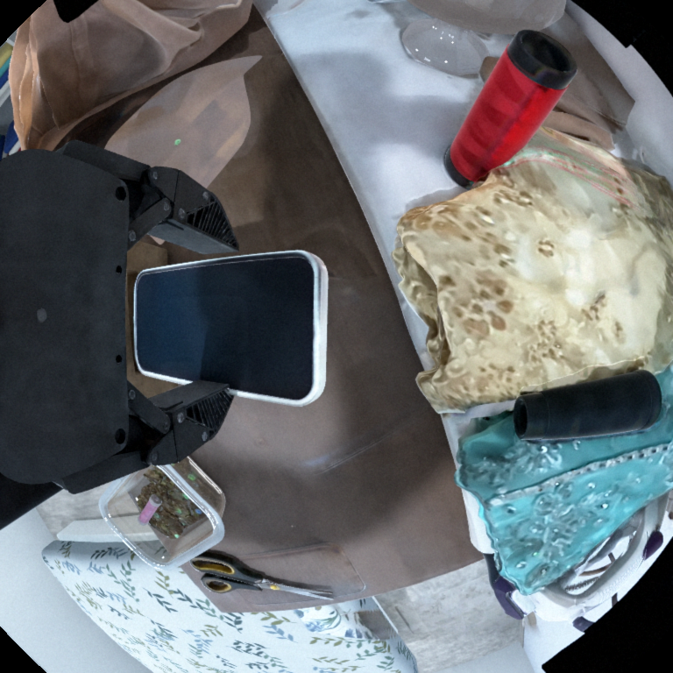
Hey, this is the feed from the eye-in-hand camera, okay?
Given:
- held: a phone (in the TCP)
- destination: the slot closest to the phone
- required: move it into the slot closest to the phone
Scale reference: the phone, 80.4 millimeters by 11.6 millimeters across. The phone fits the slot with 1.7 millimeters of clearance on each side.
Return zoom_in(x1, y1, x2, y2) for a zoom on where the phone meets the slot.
zoom_in(30, 180, 370, 520)
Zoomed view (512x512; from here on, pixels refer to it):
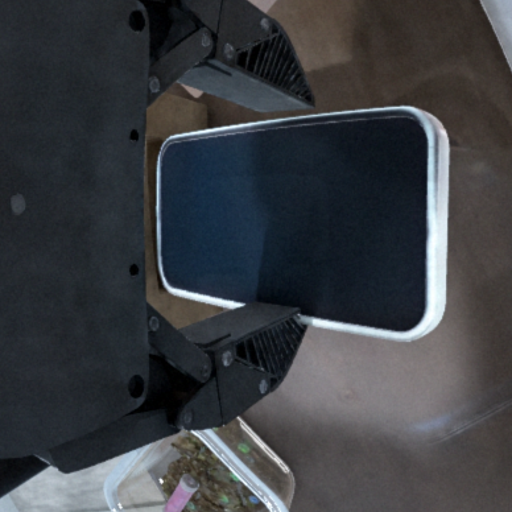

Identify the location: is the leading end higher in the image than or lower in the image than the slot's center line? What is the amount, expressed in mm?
1 mm lower

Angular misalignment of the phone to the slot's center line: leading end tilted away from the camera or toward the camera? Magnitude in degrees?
17.8 deg away
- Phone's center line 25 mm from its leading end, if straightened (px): (199, 210)
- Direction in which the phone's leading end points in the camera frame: [-0.94, -0.05, 0.34]

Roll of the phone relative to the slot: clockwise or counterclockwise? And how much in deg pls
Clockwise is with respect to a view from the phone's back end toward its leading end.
1.4 deg clockwise

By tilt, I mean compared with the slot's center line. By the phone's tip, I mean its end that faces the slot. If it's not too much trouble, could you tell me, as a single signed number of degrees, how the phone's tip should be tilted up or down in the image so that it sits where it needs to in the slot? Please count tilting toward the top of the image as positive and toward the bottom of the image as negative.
-4.8°

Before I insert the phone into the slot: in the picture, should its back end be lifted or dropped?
Lifted
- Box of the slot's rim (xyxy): [146, 135, 175, 295]
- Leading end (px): (163, 214)
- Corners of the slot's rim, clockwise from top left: (146, 135), (163, 137), (175, 290), (159, 295)
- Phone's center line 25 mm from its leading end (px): (189, 215)
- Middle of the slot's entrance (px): (158, 214)

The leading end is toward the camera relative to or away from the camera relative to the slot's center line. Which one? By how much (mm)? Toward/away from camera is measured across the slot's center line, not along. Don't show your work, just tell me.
1 mm toward

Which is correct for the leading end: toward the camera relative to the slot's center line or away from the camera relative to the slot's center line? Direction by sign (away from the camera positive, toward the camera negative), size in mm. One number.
-1
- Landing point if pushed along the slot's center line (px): (158, 215)
